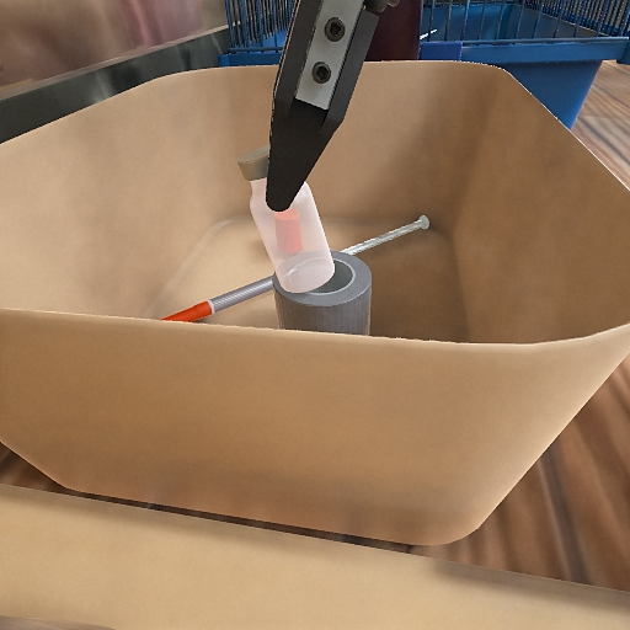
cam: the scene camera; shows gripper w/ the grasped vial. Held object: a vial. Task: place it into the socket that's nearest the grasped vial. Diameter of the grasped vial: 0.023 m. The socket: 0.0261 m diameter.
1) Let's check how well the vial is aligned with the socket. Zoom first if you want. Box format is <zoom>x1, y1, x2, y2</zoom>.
<zoom>150, 110, 430, 390</zoom>
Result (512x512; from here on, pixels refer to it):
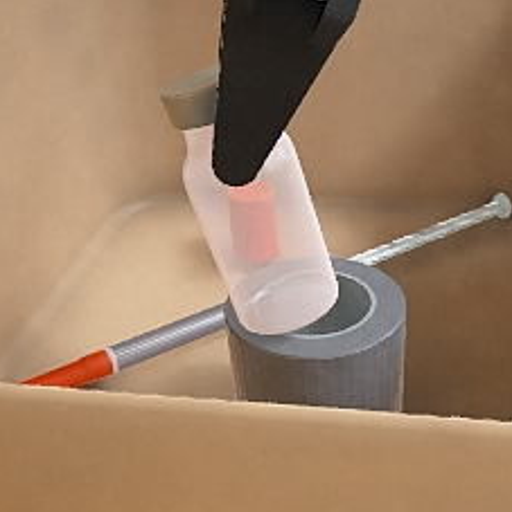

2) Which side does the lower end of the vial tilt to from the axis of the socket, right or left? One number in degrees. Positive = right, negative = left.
+14.1

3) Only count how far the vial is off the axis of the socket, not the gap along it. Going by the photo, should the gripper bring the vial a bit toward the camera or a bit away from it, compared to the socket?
A bit away from the camera, 6 mm.

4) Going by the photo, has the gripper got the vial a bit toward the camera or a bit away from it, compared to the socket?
A bit toward the camera, 6 mm.

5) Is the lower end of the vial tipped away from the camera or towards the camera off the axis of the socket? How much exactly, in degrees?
Towards, 5.4°

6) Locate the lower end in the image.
(290, 308)

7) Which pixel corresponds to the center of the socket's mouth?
(314, 302)

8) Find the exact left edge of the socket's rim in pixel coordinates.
(257, 305)

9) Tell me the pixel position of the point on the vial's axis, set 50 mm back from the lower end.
(209, 85)

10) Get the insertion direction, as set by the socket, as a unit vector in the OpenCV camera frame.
[0.05, 0.78, 0.63]

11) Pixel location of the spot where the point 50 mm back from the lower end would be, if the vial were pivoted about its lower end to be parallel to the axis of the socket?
(274, 79)

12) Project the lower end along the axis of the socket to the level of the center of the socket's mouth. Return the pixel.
(291, 318)
